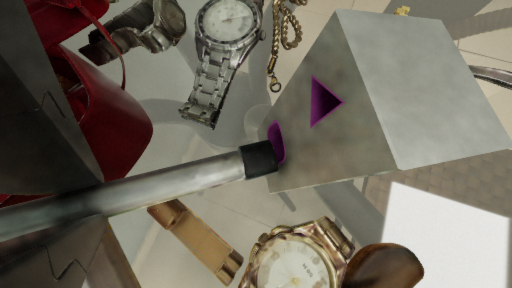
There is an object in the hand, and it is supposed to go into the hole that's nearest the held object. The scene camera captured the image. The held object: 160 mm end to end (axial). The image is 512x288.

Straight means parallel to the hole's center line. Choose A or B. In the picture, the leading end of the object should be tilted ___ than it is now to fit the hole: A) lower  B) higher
A

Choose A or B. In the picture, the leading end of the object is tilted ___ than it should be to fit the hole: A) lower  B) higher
B

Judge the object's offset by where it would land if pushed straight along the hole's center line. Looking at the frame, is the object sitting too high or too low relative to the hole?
Too low

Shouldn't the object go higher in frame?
Yes

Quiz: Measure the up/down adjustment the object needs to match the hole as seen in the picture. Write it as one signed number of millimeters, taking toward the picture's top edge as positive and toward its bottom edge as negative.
+5.2 mm

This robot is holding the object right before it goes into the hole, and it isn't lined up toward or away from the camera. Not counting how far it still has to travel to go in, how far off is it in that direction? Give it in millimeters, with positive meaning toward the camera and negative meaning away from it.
-3.9 mm

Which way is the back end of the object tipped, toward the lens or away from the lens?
Away from the lens

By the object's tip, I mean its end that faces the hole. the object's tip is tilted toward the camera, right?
yes
